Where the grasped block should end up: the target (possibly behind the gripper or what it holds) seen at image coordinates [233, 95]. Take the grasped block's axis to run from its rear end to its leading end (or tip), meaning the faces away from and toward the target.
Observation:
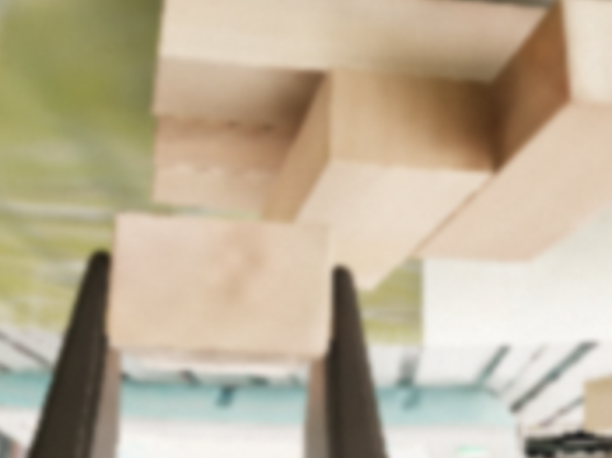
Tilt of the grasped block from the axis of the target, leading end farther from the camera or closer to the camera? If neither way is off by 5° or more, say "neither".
closer
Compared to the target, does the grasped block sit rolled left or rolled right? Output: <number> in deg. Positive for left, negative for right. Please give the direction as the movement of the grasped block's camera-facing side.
+5
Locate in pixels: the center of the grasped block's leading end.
(221, 263)
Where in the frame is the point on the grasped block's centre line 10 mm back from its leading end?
(217, 331)
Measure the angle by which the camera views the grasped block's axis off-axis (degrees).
82°
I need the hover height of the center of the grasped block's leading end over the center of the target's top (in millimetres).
27 mm
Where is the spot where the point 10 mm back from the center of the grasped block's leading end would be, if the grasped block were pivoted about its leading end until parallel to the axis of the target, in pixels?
(217, 330)
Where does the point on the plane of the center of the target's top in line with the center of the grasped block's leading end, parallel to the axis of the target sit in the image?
(233, 94)
